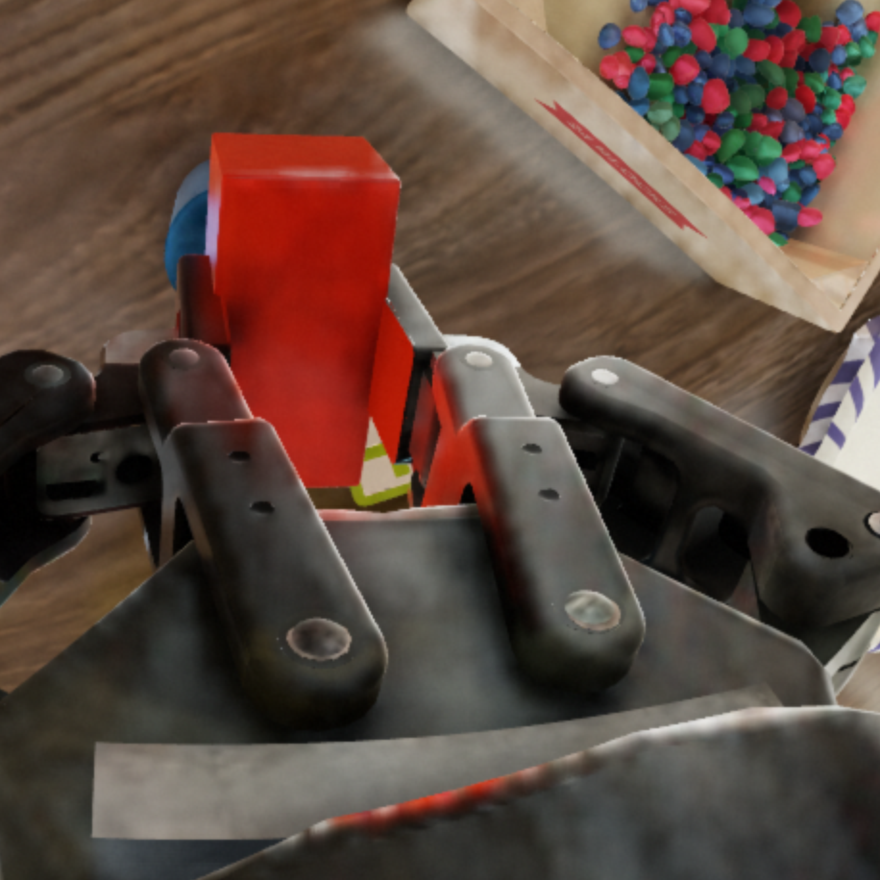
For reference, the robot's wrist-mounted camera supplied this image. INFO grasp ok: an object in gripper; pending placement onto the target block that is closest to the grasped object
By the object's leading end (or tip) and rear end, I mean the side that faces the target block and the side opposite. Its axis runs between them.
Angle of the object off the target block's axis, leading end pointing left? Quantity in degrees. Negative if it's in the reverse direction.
+4
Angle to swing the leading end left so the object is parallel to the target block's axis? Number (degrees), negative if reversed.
-4
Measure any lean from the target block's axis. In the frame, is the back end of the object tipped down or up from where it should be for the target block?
down
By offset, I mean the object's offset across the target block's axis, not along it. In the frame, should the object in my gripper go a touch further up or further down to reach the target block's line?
up
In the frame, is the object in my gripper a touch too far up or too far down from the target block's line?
down
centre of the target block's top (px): (235, 255)
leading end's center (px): (277, 279)
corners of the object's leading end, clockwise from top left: (211, 130), (364, 135), (333, 407), (195, 407)
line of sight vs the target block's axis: 12°
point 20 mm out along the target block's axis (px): (238, 278)
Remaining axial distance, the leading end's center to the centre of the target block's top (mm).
Can't tell exactly when looking along the axis: roughly 0 to 11 mm. A side view would settle it.
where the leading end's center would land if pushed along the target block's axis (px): (274, 271)
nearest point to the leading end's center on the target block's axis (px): (236, 262)
